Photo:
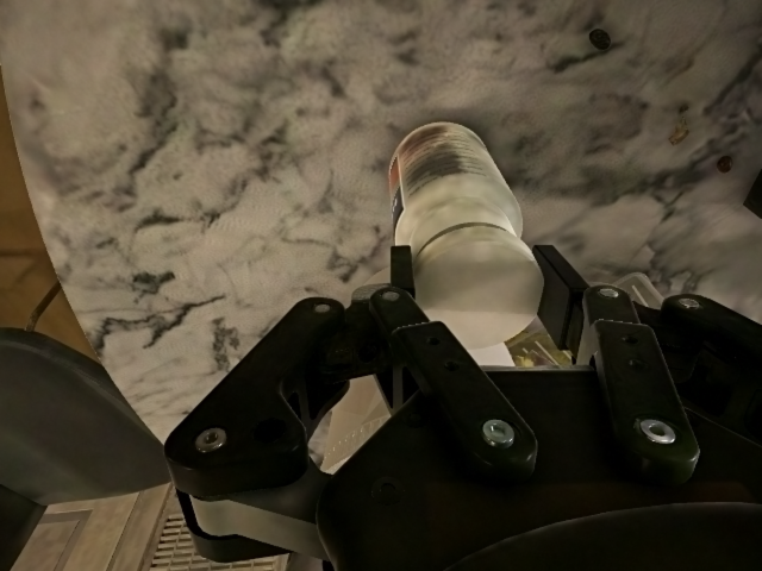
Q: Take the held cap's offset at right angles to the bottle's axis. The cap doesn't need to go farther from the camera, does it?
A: No, it doesn't.
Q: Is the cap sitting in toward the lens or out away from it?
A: out
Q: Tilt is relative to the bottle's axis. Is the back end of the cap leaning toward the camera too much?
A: Yes
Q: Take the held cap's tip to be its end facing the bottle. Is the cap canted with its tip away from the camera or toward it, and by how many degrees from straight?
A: Tip away from the camera, 2°
